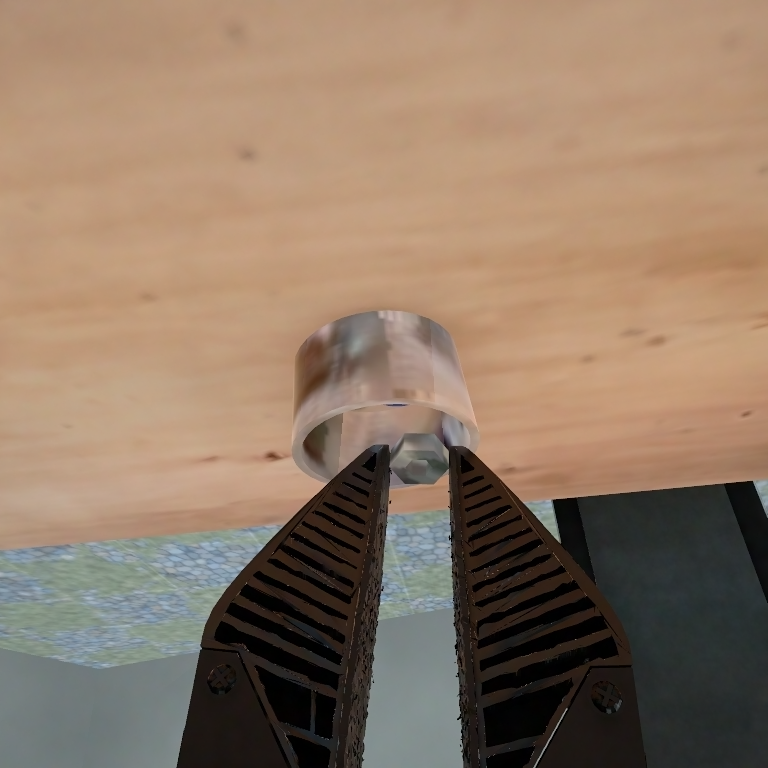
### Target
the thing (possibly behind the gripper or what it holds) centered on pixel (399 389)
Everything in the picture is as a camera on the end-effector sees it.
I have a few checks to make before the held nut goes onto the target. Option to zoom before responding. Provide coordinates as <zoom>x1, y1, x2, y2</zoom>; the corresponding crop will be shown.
<zoom>310, 290, 500, 480</zoom>
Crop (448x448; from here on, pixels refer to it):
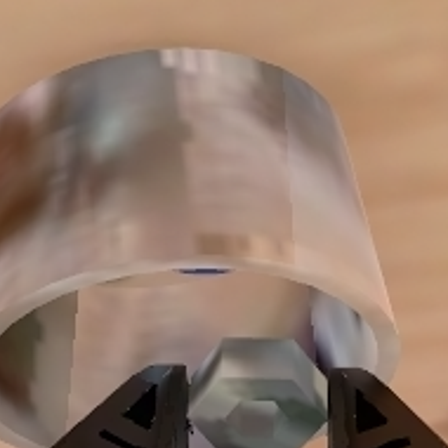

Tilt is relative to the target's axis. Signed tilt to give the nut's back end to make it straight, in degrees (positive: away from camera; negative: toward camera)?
+14°

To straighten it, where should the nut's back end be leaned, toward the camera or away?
It should be leaned away from the camera.

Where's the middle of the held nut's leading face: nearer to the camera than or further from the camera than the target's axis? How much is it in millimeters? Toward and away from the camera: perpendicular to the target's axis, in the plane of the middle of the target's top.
Nearer, 0.4 mm

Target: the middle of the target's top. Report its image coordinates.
[211, 233]

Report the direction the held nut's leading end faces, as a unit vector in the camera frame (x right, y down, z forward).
[0.07, -0.67, 0.74]

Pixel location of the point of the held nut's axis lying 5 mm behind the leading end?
[257, 419]

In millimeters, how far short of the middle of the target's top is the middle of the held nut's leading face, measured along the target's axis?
17.2 mm

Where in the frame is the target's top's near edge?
[207, 188]

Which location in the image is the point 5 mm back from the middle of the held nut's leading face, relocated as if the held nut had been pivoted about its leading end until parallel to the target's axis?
[262, 426]

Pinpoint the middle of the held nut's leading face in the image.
[258, 379]

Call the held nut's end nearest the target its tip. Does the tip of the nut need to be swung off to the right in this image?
No.

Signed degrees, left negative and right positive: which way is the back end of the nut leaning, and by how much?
-5°

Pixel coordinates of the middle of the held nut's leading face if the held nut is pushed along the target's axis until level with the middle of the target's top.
[244, 229]

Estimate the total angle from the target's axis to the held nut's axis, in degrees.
15 degrees
